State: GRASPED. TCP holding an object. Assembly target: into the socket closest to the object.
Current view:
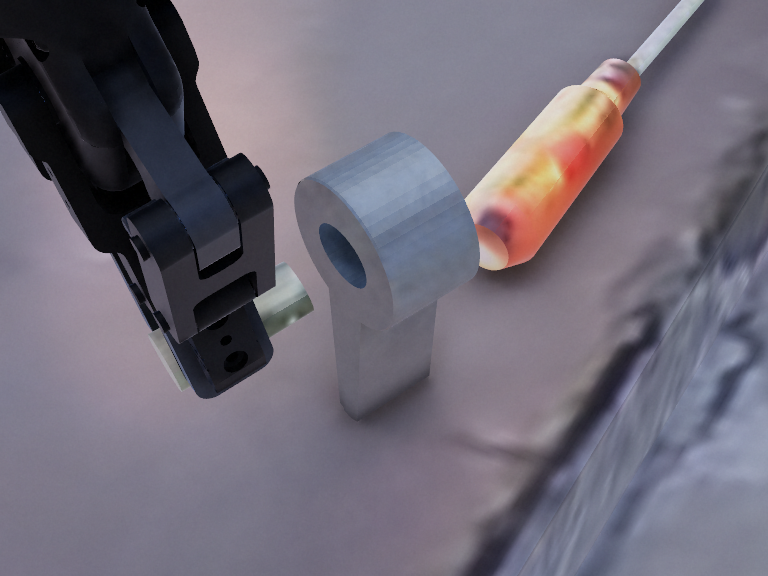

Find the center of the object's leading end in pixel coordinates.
(298, 286)
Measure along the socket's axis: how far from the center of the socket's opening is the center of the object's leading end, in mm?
14.2 mm
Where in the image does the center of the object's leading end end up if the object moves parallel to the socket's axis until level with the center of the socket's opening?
(343, 260)
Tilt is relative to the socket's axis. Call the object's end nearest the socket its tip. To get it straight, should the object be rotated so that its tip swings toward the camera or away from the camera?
Away from the camera
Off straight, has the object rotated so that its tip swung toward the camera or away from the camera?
Toward the camera
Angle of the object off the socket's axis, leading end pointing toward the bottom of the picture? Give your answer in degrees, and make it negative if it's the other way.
0
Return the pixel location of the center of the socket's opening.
(342, 255)
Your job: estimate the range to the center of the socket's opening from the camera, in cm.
38.4 cm
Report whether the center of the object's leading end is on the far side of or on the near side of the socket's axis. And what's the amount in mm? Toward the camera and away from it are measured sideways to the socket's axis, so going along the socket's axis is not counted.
Far side, 1.4 mm
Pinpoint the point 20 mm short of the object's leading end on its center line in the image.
(230, 324)
